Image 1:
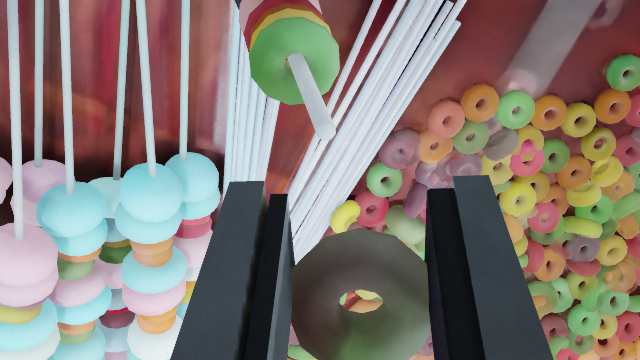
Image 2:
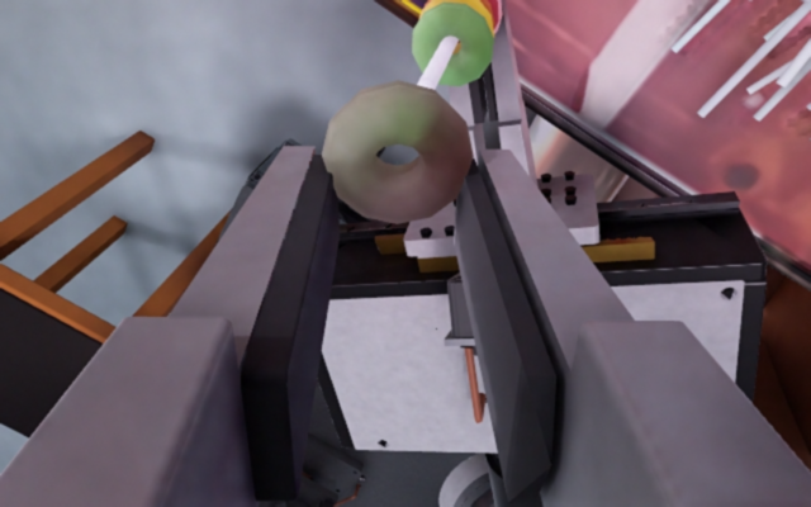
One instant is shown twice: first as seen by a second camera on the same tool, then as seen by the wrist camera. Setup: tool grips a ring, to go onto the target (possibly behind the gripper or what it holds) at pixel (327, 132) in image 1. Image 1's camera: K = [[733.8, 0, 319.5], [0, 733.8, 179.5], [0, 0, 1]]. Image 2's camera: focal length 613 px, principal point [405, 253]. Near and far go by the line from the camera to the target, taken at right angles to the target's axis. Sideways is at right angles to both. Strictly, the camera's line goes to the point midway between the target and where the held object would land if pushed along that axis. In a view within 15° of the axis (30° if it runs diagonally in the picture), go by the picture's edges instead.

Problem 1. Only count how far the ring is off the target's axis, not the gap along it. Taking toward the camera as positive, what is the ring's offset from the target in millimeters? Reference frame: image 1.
-4 mm
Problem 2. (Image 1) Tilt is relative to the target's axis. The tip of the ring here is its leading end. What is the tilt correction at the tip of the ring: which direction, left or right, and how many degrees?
Left, 10.0°
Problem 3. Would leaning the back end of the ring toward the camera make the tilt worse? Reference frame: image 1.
Yes
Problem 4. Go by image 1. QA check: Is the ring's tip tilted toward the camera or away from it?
The tip is tilted 12.0° away from the camera.
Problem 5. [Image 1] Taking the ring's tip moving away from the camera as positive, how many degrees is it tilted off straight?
12.0°
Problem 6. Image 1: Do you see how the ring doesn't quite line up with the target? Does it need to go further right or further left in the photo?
It needs to go further right.
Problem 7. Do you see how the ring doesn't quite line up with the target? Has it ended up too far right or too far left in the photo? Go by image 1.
It's ended up too far left.
